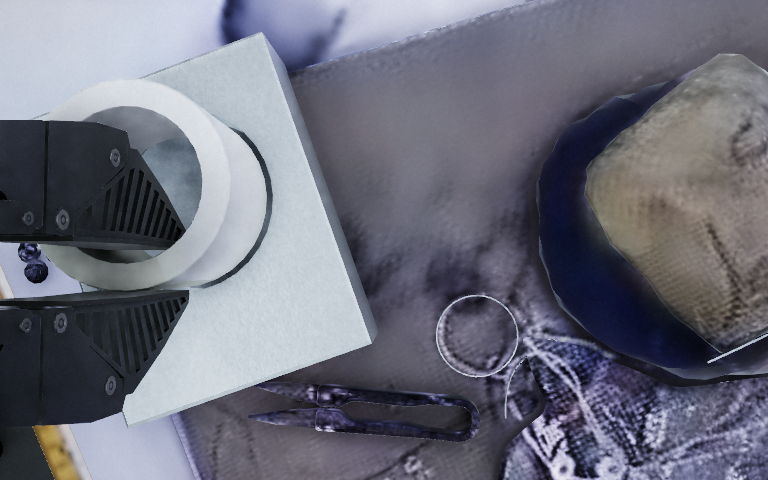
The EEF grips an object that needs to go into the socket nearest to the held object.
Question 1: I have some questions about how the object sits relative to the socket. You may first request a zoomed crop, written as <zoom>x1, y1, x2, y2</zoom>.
<zoom>0, 80, 370, 450</zoom>
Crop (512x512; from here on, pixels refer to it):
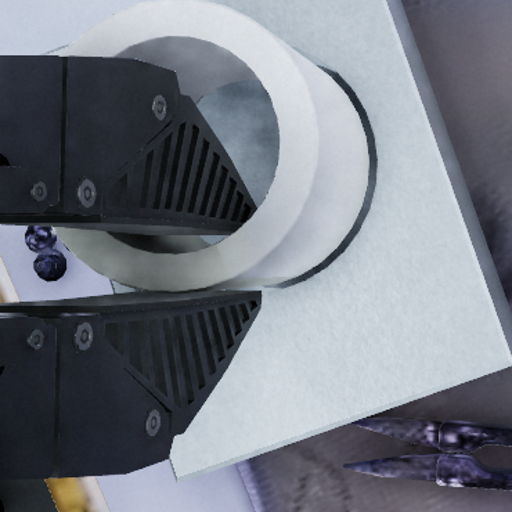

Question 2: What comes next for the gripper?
It's lined up and straight, so guide it straight in.

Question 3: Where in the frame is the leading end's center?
(251, 166)

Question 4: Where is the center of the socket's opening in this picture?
(252, 166)

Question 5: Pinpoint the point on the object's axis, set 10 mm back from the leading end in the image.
(236, 162)

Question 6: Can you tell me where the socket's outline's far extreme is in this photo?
(133, 136)

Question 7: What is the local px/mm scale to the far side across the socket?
3.6

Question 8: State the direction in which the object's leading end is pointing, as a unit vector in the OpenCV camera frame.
[0.05, 0.04, 1.00]

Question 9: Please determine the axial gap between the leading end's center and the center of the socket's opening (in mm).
0.9 mm

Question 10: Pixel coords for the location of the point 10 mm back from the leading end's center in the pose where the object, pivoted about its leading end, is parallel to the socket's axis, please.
(236, 163)

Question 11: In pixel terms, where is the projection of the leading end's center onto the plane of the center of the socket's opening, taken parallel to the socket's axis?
(252, 167)
